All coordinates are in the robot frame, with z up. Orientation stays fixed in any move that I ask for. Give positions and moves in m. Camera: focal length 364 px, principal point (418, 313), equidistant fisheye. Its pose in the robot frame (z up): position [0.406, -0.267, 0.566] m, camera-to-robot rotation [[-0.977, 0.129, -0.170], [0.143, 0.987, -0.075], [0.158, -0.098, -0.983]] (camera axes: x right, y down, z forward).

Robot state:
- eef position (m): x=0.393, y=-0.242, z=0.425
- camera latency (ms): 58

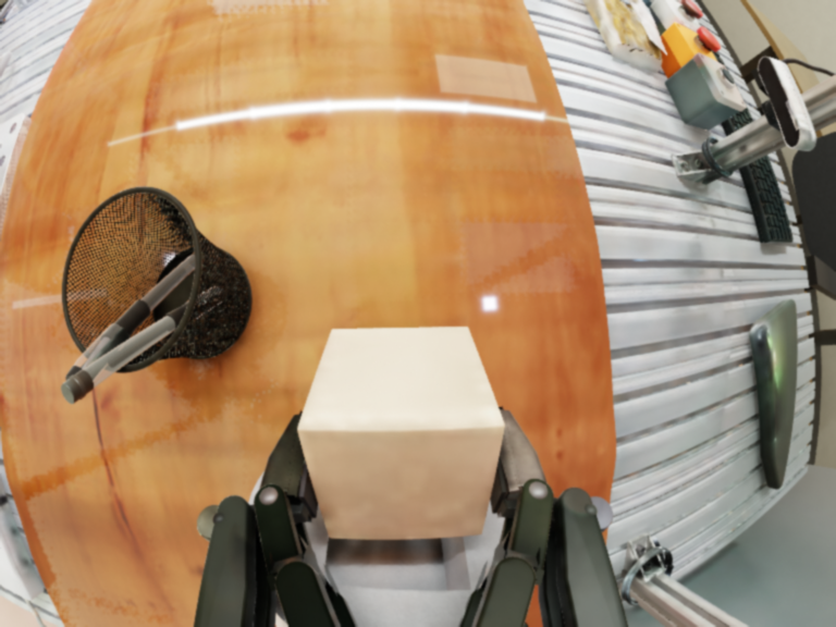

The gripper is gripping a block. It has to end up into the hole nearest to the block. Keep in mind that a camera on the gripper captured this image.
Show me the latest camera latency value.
58 ms

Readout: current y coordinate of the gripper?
-0.242 m

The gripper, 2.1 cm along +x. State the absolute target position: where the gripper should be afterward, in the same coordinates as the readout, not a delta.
x=0.414, y=-0.242, z=0.425
